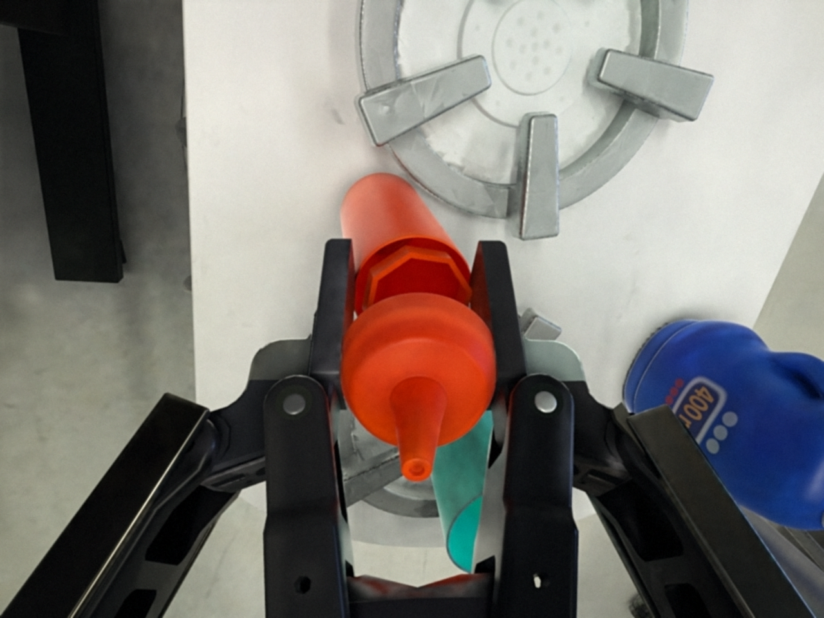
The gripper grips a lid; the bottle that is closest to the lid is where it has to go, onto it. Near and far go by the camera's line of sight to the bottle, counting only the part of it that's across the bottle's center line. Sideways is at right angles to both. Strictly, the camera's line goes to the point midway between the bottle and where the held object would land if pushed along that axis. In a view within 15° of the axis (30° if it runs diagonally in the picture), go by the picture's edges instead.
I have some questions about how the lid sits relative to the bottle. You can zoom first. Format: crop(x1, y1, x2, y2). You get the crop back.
crop(230, 200, 540, 510)
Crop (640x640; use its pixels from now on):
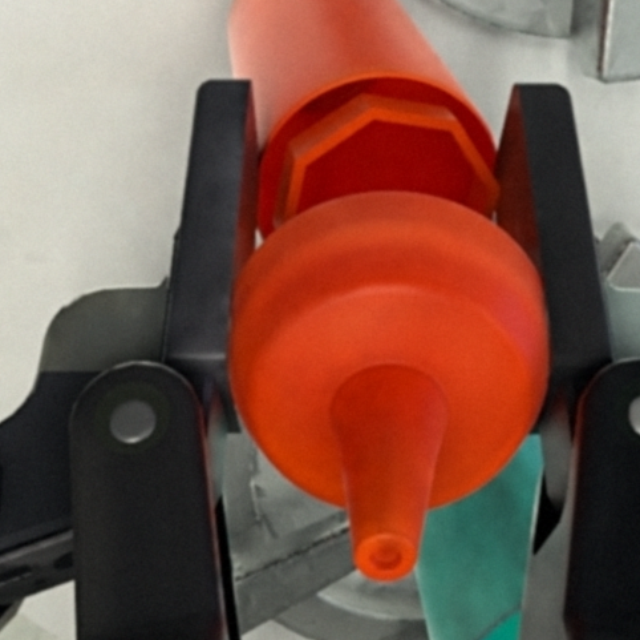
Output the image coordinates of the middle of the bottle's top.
(391, 215)
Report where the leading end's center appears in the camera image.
(388, 337)
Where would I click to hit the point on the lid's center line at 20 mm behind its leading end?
(395, 453)
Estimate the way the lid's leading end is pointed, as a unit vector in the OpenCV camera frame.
[-0.02, -0.42, 0.91]
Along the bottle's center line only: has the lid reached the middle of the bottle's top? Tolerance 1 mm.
no
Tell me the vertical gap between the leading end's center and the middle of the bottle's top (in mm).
22 mm
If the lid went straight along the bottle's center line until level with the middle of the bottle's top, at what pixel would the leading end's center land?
(350, 250)
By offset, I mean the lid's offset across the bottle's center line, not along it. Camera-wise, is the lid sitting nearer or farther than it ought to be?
farther
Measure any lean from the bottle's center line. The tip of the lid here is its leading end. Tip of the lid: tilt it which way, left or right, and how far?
10° to the left
